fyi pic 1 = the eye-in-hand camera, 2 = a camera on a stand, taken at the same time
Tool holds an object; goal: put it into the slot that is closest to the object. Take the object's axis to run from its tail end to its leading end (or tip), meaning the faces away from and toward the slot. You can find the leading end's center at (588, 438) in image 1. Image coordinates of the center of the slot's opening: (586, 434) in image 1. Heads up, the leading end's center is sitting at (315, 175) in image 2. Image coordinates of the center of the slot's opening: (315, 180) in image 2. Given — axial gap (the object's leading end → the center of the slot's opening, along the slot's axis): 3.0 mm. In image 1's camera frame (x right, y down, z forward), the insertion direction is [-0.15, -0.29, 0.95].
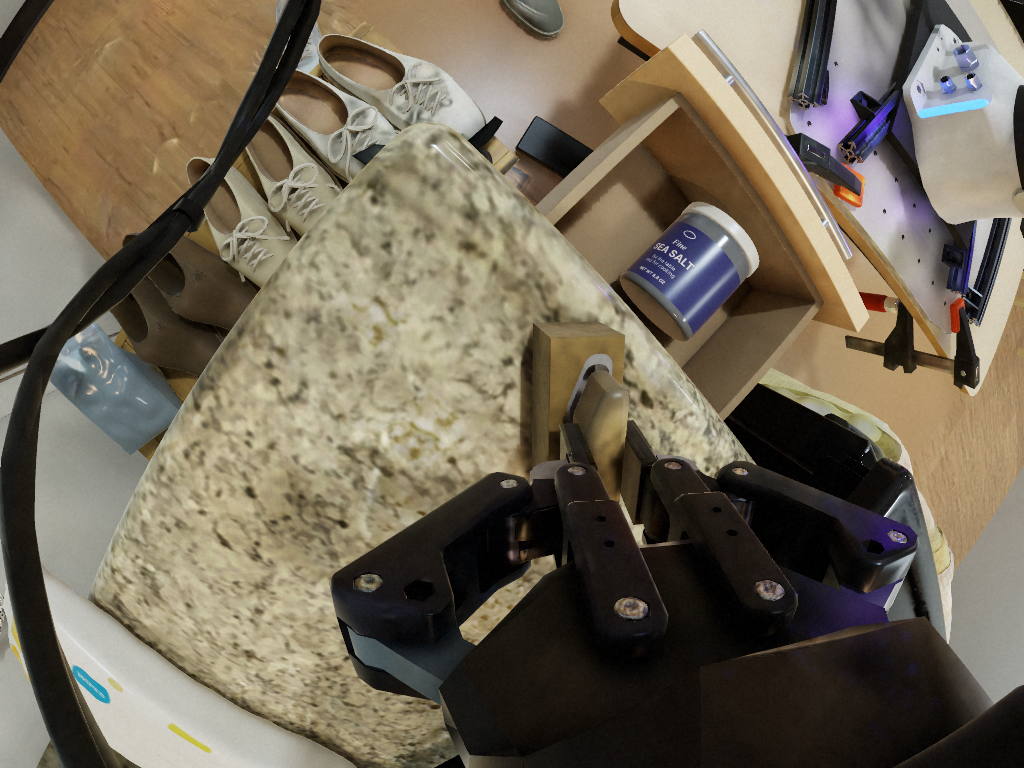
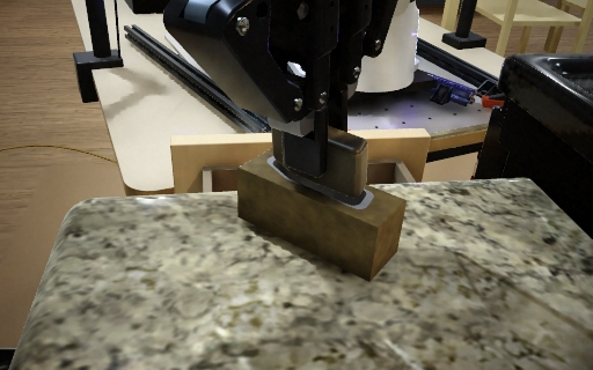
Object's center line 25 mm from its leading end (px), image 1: (601, 467)
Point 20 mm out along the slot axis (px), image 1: (603, 456)
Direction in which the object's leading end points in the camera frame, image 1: [-0.03, -0.28, 0.96]
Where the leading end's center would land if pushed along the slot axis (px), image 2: (315, 180)
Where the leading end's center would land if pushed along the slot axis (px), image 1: (586, 435)

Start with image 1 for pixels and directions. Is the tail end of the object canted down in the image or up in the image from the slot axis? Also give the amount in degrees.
Up, 1°

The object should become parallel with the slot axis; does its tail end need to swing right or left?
Right

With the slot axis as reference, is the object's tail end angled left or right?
Left

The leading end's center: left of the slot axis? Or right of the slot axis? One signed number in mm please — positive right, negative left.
-0.2
